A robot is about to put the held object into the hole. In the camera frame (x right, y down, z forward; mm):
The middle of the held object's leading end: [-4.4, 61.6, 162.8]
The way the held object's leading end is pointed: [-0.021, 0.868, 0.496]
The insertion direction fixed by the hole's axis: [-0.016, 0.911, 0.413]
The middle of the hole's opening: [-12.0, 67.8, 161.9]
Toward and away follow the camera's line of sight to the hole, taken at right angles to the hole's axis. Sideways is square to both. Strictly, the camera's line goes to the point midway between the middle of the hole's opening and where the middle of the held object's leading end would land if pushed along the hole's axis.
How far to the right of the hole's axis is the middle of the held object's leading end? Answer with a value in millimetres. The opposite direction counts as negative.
+7.6

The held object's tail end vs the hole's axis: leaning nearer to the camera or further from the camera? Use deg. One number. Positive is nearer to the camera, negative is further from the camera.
+5

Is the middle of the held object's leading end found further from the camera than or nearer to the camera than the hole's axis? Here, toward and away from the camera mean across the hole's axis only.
Further

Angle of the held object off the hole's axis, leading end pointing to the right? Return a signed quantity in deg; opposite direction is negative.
0
